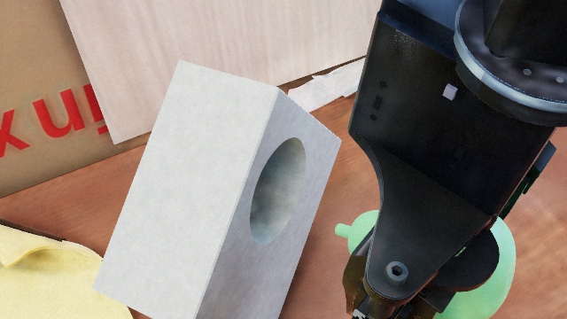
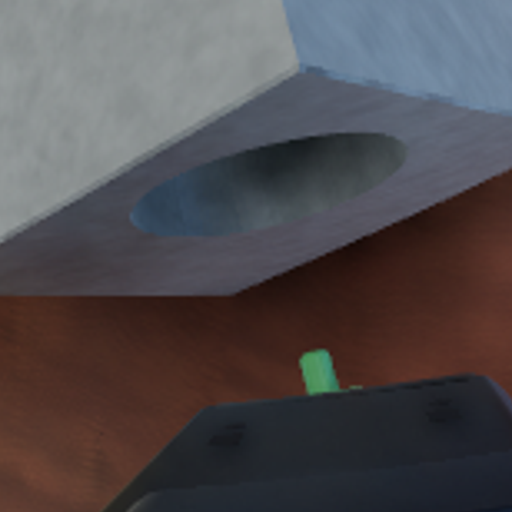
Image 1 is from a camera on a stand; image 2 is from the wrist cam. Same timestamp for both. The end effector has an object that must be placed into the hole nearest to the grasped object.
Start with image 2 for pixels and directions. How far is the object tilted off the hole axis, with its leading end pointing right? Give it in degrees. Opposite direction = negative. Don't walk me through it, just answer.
0

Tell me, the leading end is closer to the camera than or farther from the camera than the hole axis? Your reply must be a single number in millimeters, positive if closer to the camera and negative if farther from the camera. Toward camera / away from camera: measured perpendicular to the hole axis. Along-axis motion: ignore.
-9

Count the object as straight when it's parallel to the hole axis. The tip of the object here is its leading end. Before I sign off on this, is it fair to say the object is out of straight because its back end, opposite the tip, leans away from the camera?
No

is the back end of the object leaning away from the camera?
no
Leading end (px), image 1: (336, 228)
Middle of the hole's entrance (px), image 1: (279, 191)
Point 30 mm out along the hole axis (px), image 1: (355, 218)
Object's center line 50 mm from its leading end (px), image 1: (476, 269)
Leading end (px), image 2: (313, 352)
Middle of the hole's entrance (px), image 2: (270, 190)
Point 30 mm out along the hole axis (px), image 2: (326, 395)
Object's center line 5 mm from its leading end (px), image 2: (321, 385)
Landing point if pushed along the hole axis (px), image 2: (273, 206)
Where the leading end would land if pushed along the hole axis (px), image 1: (280, 208)

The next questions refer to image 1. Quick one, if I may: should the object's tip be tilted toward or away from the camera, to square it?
Toward

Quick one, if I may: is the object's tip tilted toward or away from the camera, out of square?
Away

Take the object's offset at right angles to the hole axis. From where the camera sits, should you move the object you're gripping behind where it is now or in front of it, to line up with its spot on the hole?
In front

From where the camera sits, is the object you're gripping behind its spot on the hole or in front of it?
Behind
